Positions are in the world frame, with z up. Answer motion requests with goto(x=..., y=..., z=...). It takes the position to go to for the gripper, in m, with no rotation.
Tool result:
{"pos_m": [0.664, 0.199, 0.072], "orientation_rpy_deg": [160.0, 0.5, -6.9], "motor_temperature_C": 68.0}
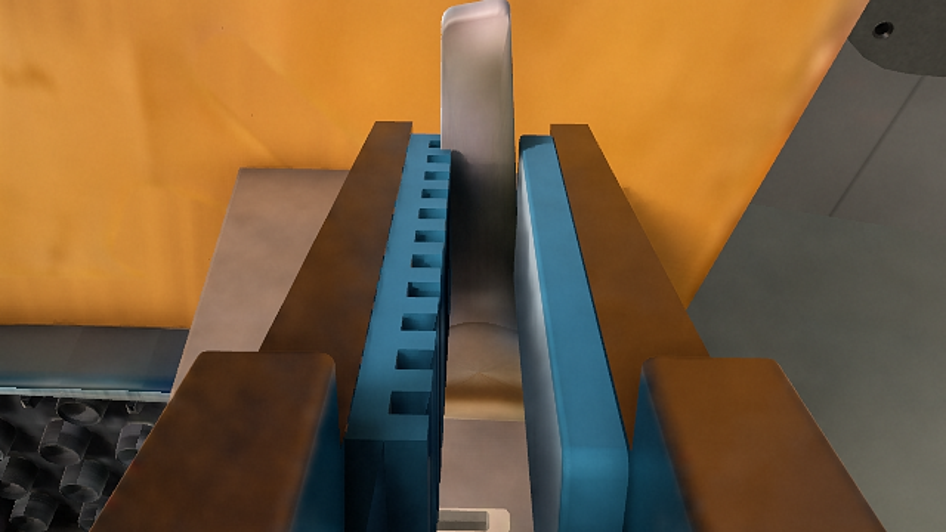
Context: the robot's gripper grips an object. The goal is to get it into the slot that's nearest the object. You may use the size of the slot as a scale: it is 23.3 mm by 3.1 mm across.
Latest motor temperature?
68.0 C

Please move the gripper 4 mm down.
goto(x=0.664, y=0.199, z=0.068)
